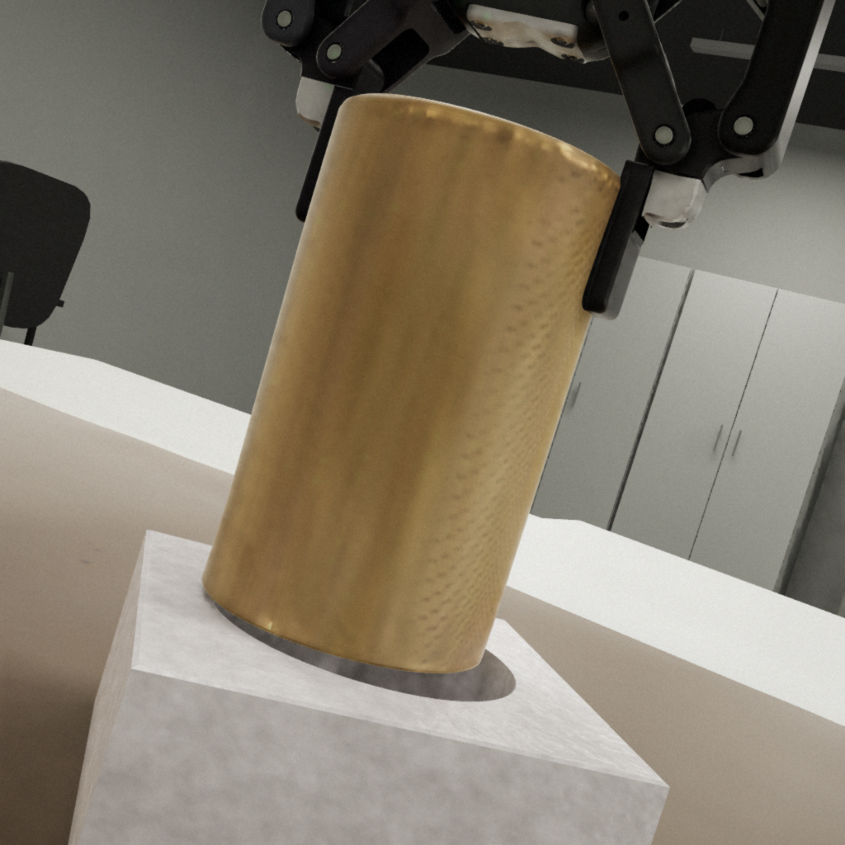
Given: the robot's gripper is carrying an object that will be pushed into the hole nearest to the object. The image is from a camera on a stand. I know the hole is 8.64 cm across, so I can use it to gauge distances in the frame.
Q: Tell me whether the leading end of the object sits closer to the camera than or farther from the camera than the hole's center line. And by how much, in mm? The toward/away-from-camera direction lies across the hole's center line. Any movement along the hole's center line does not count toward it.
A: 3.6 mm farther

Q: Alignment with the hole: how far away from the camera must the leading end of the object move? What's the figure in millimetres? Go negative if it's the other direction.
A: -3.6

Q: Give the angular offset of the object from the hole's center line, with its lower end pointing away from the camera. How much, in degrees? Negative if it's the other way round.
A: 1

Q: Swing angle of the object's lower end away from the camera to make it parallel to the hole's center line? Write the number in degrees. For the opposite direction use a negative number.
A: -1

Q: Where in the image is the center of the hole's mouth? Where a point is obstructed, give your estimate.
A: (365, 632)

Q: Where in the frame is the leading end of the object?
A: (341, 616)

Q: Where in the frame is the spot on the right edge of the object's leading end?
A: (482, 660)

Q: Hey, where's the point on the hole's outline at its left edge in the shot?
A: (211, 585)

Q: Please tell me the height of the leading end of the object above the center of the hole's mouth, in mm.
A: 1.5

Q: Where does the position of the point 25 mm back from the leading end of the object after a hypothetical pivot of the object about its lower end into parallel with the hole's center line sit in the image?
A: (368, 529)

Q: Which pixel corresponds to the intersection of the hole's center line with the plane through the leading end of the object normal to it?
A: (366, 627)

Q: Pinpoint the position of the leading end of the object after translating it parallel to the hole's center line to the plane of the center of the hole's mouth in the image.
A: (340, 621)
